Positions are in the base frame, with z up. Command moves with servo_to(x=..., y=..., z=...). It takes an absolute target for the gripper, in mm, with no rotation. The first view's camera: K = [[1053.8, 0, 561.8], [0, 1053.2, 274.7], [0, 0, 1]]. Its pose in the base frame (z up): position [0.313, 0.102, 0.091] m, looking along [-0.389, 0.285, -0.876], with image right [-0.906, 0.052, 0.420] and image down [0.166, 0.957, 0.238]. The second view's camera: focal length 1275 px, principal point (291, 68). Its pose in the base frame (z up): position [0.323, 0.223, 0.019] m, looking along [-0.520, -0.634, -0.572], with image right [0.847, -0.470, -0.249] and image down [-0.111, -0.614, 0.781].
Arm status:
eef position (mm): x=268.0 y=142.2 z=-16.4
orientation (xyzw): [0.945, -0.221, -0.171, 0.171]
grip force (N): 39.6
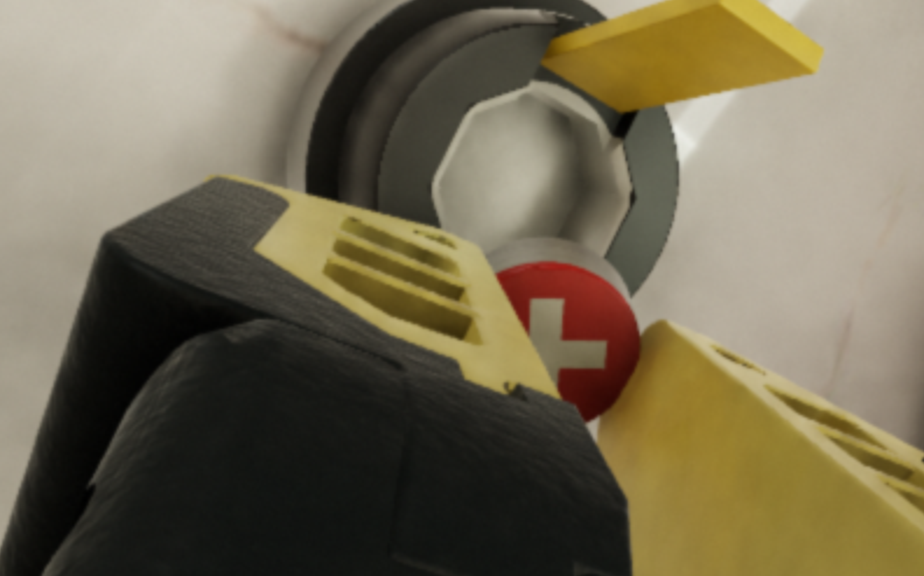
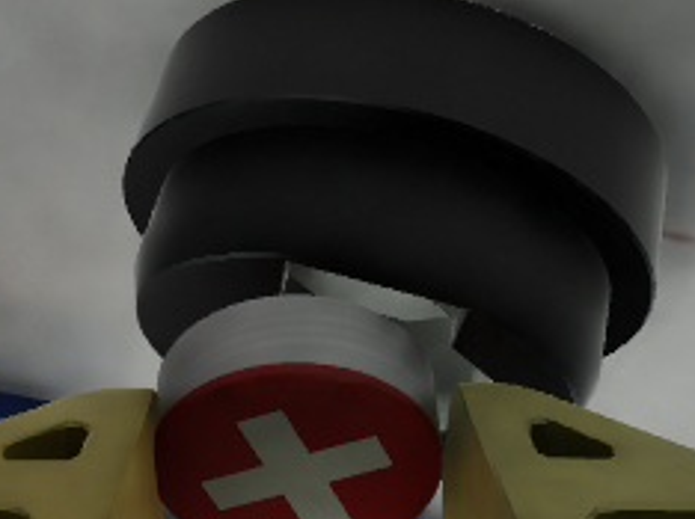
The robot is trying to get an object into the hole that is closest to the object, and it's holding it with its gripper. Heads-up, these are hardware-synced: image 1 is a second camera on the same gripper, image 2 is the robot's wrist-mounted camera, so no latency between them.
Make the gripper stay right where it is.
servo_to(x=268.0, y=142.2, z=-16.4)

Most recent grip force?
39.6 N
